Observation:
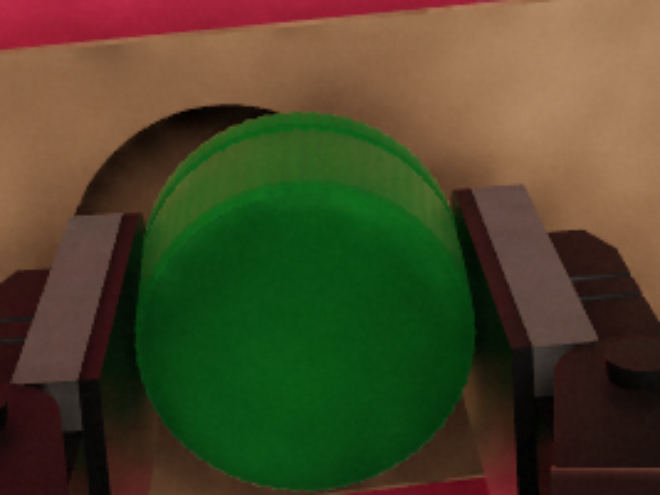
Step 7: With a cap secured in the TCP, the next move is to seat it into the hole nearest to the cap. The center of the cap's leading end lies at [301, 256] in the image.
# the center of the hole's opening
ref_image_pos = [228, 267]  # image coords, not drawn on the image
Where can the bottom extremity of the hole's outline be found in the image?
[227, 434]

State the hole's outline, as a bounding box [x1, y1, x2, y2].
[64, 104, 389, 433]

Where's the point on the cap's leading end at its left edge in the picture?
[142, 255]

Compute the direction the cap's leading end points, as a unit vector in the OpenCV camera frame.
[-0.02, -0.25, 0.97]

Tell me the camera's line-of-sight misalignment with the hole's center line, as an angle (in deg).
8.6°

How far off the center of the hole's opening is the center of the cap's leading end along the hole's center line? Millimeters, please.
Unclear from nearly end-on: probably 3 to 21 mm. A look from the side would settle it.

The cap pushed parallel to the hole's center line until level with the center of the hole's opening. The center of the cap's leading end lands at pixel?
[296, 246]

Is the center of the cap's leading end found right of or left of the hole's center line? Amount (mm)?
Right, 6.9 mm

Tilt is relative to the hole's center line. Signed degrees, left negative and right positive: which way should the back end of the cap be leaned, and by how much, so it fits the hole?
+2.3°

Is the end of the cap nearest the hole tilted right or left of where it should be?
right

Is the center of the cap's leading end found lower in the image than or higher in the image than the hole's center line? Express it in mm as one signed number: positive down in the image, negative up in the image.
-2.0

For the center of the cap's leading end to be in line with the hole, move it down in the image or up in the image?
Down

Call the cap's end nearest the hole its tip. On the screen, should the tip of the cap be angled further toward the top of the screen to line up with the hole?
No

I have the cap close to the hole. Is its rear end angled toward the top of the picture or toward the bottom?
Bottom
